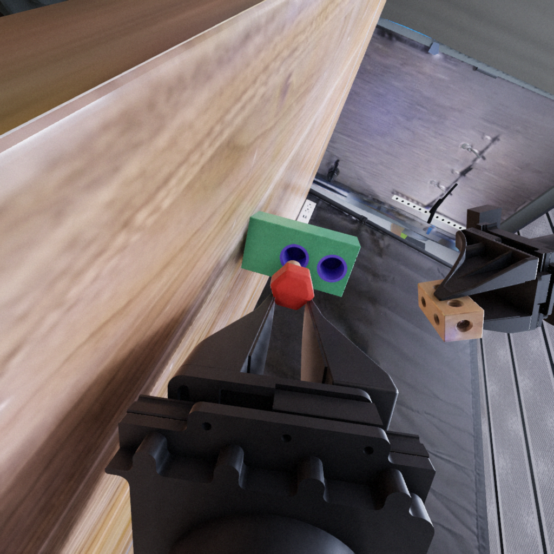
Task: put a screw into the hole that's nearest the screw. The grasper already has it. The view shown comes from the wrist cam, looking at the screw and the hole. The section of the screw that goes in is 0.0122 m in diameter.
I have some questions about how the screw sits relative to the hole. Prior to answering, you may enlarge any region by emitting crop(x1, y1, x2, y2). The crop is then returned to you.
crop(240, 230, 340, 330)
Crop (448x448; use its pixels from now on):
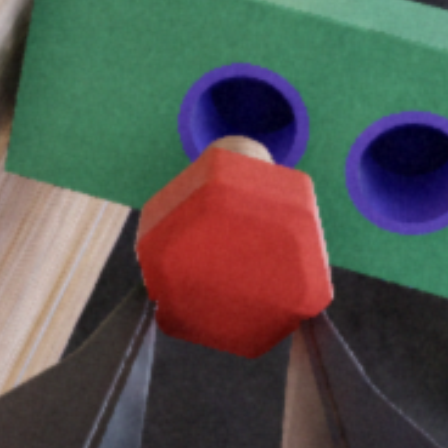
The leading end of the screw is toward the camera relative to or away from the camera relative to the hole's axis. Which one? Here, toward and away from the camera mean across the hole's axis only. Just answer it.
Away
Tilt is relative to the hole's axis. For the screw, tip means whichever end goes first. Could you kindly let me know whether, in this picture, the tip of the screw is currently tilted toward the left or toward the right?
The tip is tilted toward the left.
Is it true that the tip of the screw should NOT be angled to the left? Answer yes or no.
yes
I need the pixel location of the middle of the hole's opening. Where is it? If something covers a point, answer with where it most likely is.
[243, 127]
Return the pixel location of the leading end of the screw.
[235, 170]
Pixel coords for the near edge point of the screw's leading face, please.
[248, 135]
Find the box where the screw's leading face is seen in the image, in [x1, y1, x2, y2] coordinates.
[195, 133, 275, 206]
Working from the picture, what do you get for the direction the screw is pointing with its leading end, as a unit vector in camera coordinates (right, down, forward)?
[0.06, -0.42, 0.90]
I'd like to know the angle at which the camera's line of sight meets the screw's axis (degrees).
23°
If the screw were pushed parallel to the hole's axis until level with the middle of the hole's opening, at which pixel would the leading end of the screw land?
[241, 154]
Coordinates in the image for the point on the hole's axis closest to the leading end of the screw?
[237, 142]
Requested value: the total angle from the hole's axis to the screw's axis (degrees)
8°
